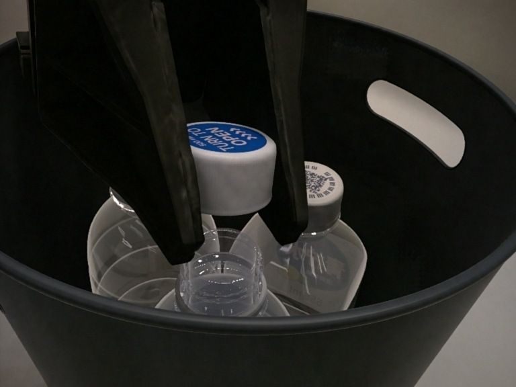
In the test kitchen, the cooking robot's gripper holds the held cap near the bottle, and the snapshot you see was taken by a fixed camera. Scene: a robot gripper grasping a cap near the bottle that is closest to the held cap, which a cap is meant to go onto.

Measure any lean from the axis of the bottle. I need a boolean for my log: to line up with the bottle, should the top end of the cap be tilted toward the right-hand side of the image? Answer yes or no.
no
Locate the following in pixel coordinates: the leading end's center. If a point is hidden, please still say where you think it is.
[218, 190]
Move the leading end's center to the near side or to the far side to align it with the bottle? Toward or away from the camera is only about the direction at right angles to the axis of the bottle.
Near side
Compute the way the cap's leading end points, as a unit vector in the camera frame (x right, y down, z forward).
[-0.11, 0.90, 0.43]
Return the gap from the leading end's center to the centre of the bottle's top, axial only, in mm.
24 mm
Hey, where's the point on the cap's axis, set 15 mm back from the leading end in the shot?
[222, 141]
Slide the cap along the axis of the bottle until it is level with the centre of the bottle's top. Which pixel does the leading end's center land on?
[217, 249]
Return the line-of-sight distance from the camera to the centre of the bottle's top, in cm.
15.2 cm
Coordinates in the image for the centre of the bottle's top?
[222, 253]
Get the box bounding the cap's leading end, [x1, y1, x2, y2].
[164, 169, 271, 216]
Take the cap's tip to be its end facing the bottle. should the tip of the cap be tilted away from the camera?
yes
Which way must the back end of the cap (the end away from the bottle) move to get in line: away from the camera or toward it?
Toward it
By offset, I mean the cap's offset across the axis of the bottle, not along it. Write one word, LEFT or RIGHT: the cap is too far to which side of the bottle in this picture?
LEFT
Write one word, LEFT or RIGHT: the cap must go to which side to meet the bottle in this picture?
RIGHT
